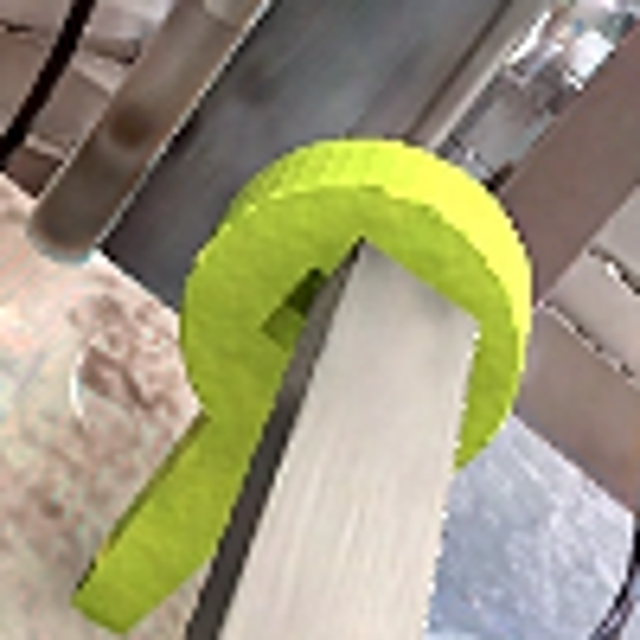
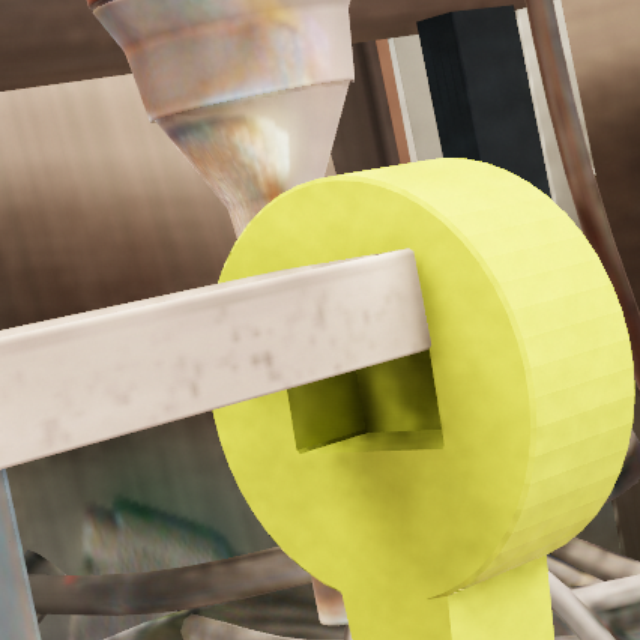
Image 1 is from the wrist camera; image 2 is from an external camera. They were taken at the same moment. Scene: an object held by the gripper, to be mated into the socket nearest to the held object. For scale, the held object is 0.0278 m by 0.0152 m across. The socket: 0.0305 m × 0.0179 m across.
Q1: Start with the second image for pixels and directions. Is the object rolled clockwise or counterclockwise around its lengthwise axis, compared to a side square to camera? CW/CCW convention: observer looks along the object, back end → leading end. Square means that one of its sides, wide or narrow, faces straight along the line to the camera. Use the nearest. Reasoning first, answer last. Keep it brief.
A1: Across its leading end, its midline runs from (344, 259) to (363, 358)
Square to the camera, that would run from (341, 259) to (365, 357)
So it's rolled about 4° clockwise
Answer: Clockwise

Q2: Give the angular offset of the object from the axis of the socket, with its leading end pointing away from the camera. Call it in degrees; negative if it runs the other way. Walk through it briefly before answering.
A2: If it were straight, the object would be seen about 43° from end-on
It's seen about 42° from end-on
Its back end leans 43 - 42 = 1° toward the camera, so its leading end points away from the camera
Answer: +1

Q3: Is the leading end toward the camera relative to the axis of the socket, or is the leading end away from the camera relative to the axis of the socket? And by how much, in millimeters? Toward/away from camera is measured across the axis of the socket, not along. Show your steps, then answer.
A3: The second image: leading end at (353, 308), socket at (359, 393)
The first image: leading end at (397, 307), socket at (348, 346)
Let g be the gap along the axis, d the offset away from the second image's camera, and s the offset downward in the second image
s ≈ -12.7 mm
In the second image it looks -2.6 mm out along the axis: 0.69 g + 0.72 d + 0.02 s = -2.6
In the first image it looks 6.2 mm across the axis (right is positive): -0.98 d - 0.22 s = 6.2
Solving: g = 0.2 mm, d = -3.5 mm
Answer: Toward, 3.5 mm

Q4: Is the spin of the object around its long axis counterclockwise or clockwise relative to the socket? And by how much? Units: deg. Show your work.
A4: Across its leading end, its midline runs from (344, 259) to (363, 358)
Matched to the socket, that would run from (345, 259) to (361, 358)
So it's rolled about 3° counterclockwise
Answer: Counterclockwise, 3°

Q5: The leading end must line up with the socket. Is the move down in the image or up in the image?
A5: Down

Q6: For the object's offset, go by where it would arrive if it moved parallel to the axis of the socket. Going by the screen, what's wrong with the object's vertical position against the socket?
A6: It's high
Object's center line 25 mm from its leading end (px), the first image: (380, 368)
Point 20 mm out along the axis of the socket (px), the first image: (330, 395)
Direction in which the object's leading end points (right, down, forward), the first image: [0.14, -0.37, 0.92]
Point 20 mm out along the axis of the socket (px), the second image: (267, 420)
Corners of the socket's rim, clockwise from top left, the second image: (279, 341), (426, 329), (445, 448), (297, 454)
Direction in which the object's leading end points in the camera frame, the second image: [0.58, -0.14, 0.81]
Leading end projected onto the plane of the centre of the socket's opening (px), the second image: (355, 308)
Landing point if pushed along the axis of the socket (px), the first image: (398, 306)

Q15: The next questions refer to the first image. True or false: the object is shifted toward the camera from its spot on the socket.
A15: True

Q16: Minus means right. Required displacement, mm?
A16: 6.5 mm

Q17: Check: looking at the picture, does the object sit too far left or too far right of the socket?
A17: Too far right
